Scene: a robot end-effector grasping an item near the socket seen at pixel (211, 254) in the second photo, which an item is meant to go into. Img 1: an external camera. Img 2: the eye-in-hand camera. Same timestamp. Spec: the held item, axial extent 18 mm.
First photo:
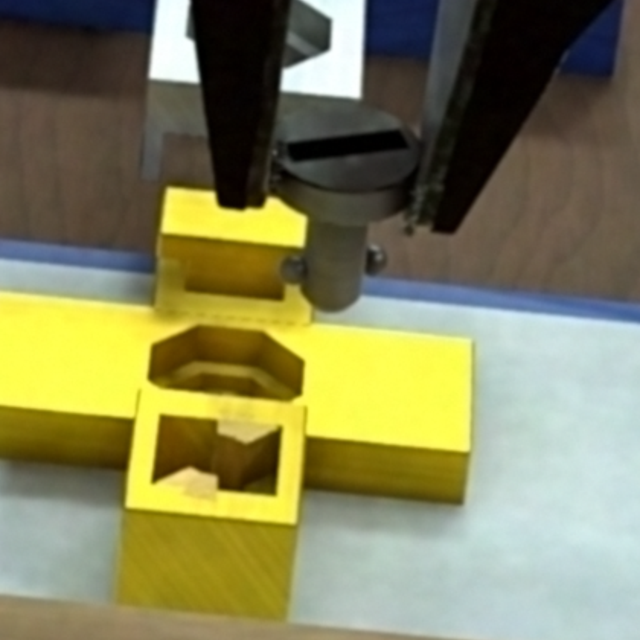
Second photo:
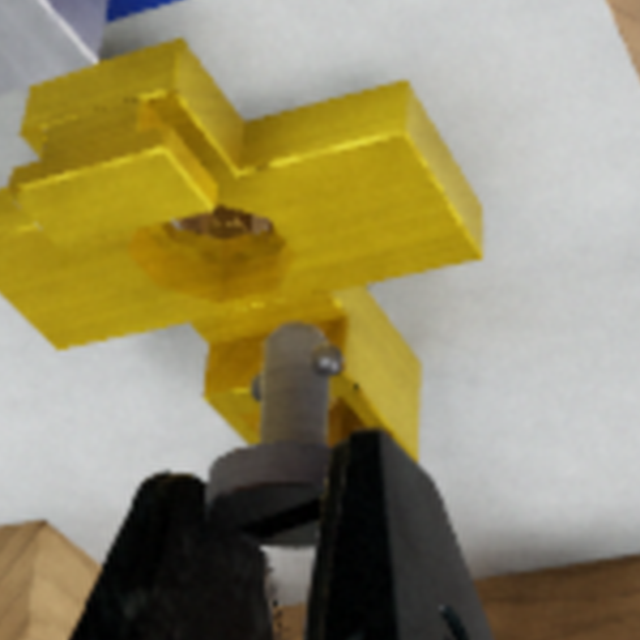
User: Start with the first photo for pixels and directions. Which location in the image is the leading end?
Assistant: x=329, y=301
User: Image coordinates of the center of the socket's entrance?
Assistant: x=226, y=370
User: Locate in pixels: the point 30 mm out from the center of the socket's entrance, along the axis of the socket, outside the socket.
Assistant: x=252, y=103
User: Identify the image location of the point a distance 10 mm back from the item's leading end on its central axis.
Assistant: x=338, y=217
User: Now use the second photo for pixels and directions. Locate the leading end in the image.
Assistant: x=297, y=331
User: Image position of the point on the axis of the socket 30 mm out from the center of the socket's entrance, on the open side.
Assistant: x=179, y=538
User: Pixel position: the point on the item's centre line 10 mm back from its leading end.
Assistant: x=293, y=431
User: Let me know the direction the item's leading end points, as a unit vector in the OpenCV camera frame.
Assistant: [0.03, -0.86, 0.51]
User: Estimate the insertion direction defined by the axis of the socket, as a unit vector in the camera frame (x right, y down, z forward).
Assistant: [0.06, -0.82, 0.57]
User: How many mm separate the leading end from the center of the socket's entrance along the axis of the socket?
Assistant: 9.9 mm
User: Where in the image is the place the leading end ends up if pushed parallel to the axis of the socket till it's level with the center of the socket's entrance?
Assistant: x=304, y=242
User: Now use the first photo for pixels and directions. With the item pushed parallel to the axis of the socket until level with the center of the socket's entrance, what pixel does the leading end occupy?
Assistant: x=319, y=388
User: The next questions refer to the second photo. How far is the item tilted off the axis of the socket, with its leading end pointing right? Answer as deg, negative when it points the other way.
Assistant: -2
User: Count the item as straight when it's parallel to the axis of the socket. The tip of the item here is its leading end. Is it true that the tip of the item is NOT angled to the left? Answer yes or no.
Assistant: no
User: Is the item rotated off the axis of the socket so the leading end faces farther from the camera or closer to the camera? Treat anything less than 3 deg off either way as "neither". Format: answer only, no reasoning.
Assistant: closer
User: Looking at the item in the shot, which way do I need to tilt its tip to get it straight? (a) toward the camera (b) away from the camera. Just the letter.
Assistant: b
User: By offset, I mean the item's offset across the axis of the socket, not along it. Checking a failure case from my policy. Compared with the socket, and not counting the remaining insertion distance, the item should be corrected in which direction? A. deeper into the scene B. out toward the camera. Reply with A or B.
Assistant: A
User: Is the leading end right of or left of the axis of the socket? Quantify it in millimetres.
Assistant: 8.7 mm right
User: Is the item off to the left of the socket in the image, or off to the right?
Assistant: It's off to the right.
